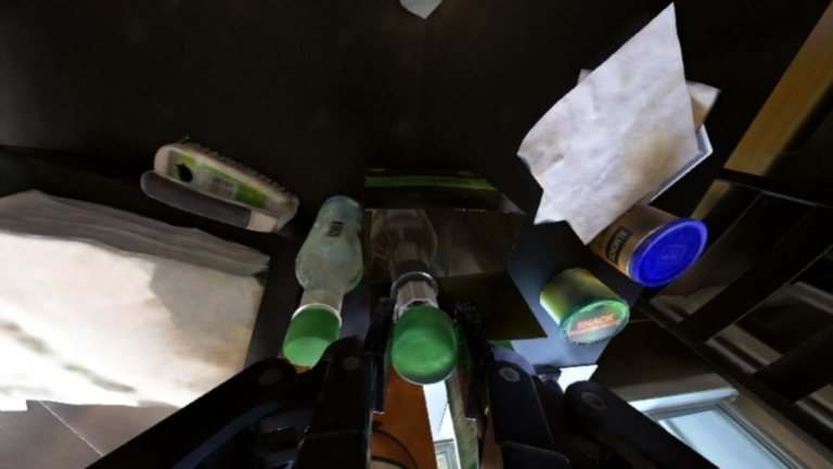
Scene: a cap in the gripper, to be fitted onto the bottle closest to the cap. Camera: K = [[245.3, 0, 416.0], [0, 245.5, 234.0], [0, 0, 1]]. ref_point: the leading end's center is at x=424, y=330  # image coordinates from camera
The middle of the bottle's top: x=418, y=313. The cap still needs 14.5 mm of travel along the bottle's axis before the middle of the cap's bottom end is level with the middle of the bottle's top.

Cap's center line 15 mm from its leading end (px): x=424, y=357
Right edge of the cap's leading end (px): x=454, y=326
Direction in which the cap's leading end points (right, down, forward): [0.03, -0.30, 0.95]
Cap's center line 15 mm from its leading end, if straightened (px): x=431, y=362
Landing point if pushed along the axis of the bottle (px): x=419, y=306
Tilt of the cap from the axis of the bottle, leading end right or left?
Right
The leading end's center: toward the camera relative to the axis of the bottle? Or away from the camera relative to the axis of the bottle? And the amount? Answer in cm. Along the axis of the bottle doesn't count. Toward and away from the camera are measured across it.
Toward, 0.5 cm
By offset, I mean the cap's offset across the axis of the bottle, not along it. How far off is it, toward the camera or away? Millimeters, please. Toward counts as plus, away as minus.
+5 mm
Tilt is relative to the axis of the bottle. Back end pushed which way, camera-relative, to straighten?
Away from the camera.
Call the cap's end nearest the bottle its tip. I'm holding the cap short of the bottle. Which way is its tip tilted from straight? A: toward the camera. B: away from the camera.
B
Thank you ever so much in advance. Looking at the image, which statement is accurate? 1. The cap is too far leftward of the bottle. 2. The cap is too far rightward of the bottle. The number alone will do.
2
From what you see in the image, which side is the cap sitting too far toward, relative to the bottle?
The right
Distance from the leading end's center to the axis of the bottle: 0.5 cm
